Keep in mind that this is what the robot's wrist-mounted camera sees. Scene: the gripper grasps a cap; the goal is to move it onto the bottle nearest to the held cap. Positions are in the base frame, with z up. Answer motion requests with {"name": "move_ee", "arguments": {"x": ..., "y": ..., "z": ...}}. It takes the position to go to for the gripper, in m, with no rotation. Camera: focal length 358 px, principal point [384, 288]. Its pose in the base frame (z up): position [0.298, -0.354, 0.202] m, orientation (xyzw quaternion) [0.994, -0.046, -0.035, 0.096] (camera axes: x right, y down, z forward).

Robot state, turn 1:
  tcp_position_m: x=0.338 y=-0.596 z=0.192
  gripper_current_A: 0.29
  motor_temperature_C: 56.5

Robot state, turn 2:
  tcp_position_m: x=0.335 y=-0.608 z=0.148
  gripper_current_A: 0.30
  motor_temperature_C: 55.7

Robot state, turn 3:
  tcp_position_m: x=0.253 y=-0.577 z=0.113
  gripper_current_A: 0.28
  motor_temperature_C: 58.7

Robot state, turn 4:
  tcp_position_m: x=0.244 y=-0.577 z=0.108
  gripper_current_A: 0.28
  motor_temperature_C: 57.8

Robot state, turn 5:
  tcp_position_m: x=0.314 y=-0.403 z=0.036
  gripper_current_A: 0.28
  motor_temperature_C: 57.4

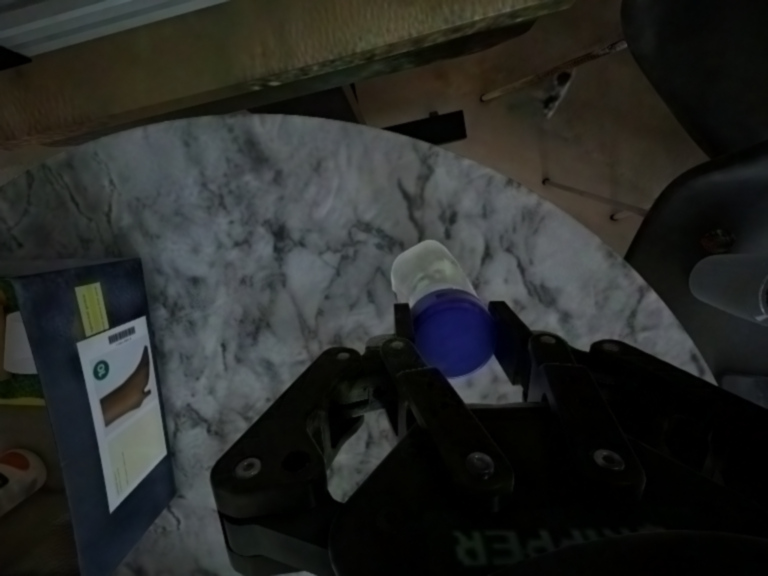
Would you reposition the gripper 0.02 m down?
{"name": "move_ee", "arguments": {"x": 0.314, "y": -0.403, "z": 0.016}}
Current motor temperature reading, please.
57.4 C
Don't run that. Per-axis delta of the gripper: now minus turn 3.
x=0.061 y=0.174 z=-0.077
